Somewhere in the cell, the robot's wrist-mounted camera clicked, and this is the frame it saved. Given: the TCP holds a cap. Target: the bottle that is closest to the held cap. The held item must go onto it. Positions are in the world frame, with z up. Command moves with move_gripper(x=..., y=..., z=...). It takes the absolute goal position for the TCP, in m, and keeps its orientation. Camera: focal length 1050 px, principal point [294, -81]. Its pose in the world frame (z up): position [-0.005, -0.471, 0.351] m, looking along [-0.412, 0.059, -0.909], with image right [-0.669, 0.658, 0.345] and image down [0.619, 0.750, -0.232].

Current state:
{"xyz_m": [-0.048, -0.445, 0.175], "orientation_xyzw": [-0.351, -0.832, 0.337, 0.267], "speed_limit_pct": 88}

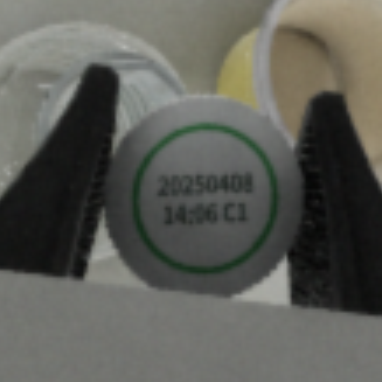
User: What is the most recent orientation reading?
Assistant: [-0.351, -0.832, 0.337, 0.267]
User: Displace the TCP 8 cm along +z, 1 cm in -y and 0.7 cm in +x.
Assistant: move_gripper(x=-0.041, y=-0.455, z=0.255)
